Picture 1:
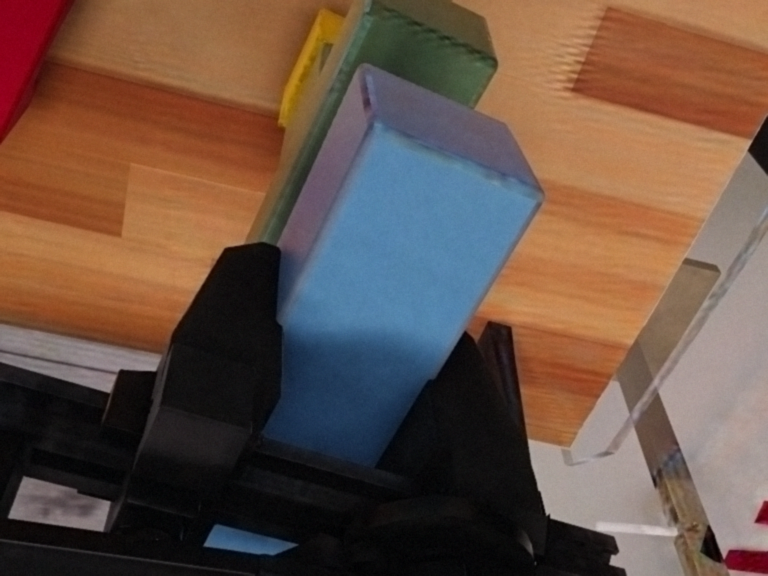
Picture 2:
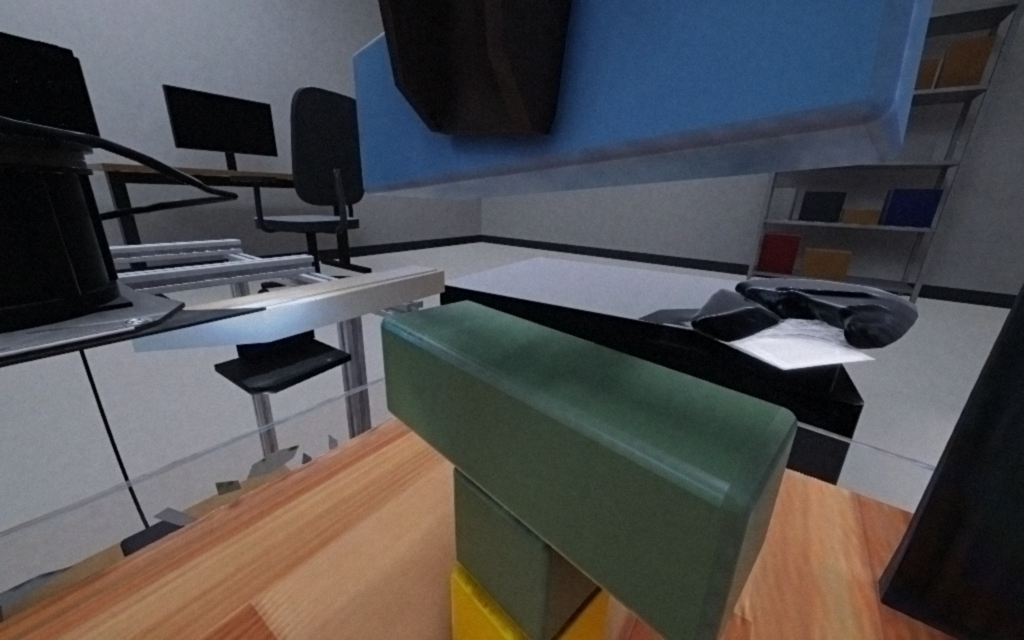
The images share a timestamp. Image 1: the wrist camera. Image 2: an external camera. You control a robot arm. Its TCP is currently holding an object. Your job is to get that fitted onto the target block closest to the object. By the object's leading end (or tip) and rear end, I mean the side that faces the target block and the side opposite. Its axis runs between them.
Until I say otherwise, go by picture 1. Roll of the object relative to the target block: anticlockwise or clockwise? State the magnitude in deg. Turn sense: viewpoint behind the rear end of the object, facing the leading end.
0 degrees
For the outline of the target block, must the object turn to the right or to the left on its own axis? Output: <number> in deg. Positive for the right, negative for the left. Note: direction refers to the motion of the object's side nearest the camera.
0
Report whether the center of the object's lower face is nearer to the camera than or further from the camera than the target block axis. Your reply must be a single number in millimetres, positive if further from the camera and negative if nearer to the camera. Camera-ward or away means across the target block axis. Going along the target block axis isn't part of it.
0.5
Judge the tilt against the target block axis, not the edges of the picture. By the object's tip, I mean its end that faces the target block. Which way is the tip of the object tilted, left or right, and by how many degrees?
Left, 4 degrees
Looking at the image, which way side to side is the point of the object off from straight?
Left
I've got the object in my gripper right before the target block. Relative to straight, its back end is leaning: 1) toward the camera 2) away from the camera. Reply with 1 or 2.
1
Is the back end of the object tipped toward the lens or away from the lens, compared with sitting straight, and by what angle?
Toward the lens, 4°
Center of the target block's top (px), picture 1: (348, 205)
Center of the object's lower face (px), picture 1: (334, 294)
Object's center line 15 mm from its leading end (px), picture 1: (337, 339)
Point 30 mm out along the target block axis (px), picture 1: (345, 282)
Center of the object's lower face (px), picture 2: (549, 183)
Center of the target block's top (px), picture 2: (540, 351)
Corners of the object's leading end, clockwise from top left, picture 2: (361, 194), (889, 117), (899, 162), (461, 200)
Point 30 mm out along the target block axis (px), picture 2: (549, 202)
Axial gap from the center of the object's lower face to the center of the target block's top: 33.3 mm
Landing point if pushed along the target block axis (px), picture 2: (539, 355)
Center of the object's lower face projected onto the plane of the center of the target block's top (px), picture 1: (339, 206)
